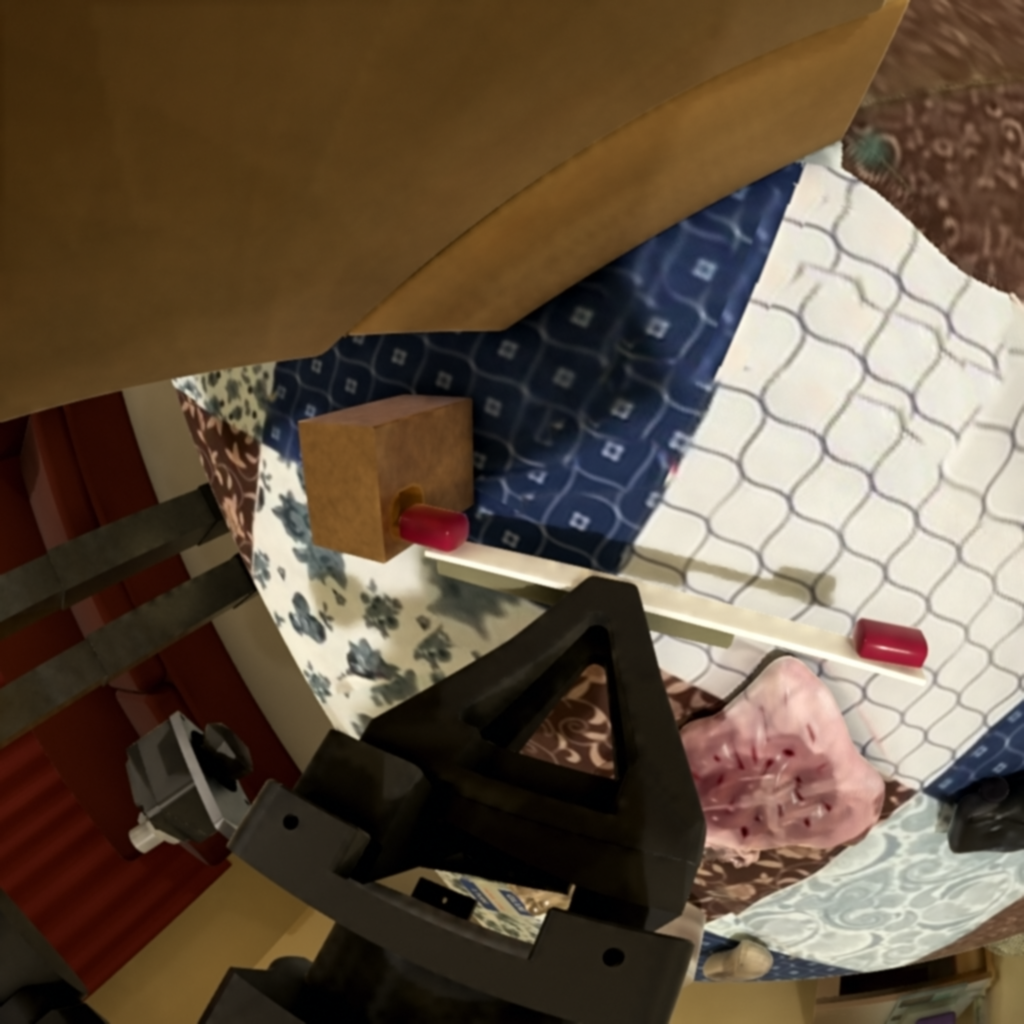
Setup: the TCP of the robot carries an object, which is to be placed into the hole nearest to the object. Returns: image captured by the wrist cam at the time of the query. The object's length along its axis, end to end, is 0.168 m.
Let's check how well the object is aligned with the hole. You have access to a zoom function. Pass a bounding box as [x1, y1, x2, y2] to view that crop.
[320, 380, 590, 650]
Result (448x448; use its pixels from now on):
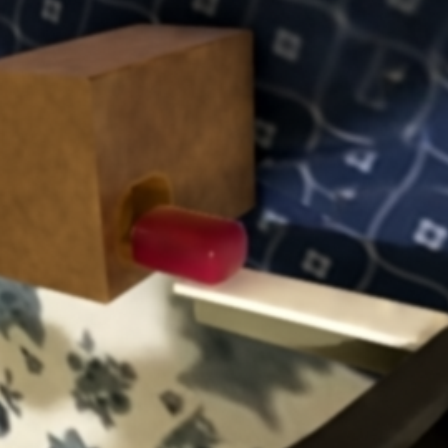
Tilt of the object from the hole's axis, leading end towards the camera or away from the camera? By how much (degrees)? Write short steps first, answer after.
If it were straight, the object would be seen about 57° from end-on
It's seen about 58° from end-on
Its tail end leans 58 - 57 = 1° away from the camera, so its leading end points towards the camera
Answer: Towards, 1°
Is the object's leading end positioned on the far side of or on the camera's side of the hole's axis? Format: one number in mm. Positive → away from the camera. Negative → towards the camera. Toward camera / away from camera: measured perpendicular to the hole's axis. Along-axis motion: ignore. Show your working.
Leading end at (146, 233), hole at (145, 219)
Gap along the axis ≈ 4.1 mm
Pushed straight in, it lands at (130, 230)
Its miss has a component of 12.4 px towards the camera
Scale that way ≈ 2.71 px/mm
Offset = 12.4 / 2.71 = 4.6 mm
Answer: -4.6
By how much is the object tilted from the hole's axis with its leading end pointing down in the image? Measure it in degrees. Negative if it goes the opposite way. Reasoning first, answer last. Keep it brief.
Leading end at (146, 233)
50 mm back along its center line: (380, 294)
If it were straight, that would be at (382, 279)
The difference has a component of 15.7 px down in the image
At about 5.66 px/mm, that's 15.7 / 5.66 = 2.8 mm
Its tail end leans asin(2.8 / 50) = 3° that way, so its leading end points up in the image
Answer: -3
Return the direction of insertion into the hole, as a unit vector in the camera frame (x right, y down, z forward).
[-0.91, -0.15, 0.37]
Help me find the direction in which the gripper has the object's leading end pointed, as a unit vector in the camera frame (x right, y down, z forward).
[-0.91, -0.21, 0.36]
